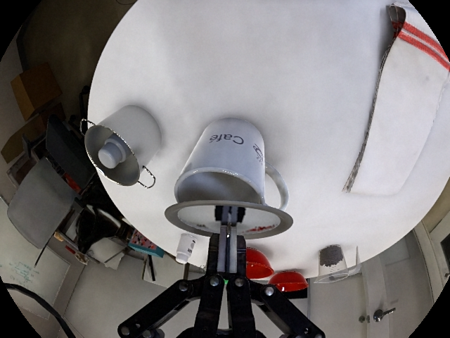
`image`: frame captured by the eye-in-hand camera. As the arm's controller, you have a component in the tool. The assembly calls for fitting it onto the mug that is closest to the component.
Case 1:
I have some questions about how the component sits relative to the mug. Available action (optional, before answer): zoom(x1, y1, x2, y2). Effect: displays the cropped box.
zoom(140, 100, 340, 300)
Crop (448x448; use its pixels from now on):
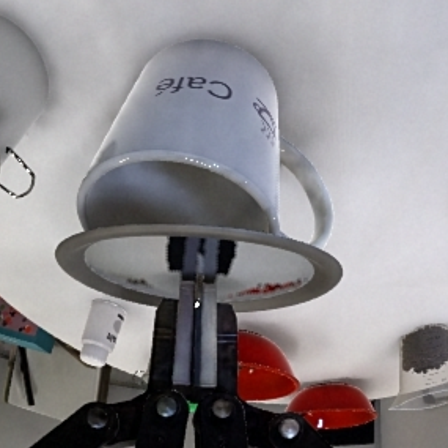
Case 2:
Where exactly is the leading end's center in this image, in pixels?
(198, 275)
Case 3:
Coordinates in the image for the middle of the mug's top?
(173, 234)
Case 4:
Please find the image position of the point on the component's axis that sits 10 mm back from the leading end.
(196, 302)
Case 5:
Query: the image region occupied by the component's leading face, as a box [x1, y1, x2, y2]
[78, 226, 320, 301]
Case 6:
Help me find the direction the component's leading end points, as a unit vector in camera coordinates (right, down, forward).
[0.08, -0.82, 0.56]
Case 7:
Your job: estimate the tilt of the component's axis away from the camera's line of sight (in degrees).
74°
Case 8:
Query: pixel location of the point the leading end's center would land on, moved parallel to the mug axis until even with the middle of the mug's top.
(205, 232)
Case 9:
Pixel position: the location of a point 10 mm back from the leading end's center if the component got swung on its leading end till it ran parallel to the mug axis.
(193, 299)
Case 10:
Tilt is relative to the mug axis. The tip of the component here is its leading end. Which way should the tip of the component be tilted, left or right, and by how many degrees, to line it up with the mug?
Right, 7 degrees
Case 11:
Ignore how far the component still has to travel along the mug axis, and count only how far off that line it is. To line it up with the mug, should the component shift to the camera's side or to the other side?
the other side
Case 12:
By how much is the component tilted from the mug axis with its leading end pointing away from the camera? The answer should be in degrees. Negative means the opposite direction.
-15
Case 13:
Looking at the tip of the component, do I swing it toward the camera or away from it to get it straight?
Away
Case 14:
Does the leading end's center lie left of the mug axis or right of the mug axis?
Right
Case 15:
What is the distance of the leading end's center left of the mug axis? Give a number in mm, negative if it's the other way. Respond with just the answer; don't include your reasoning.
-12
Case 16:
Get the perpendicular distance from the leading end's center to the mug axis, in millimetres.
13 mm
